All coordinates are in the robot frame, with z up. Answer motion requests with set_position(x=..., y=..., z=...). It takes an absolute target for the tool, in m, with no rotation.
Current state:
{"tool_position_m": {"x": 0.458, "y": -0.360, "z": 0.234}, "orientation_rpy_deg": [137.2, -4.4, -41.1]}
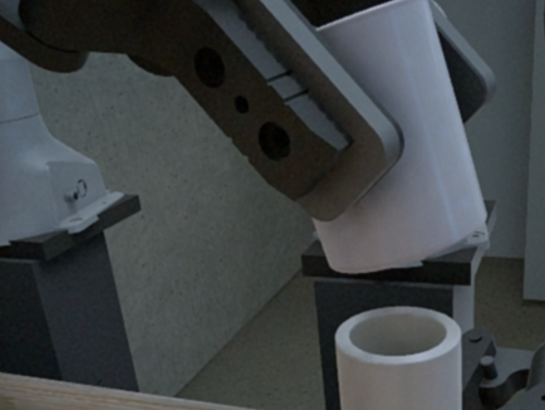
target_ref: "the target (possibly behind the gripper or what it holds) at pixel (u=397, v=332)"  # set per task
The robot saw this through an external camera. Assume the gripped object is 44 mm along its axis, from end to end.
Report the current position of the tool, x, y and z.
{"x": 0.458, "y": -0.360, "z": 0.234}
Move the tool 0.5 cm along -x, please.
set_position(x=0.453, y=-0.360, z=0.234)
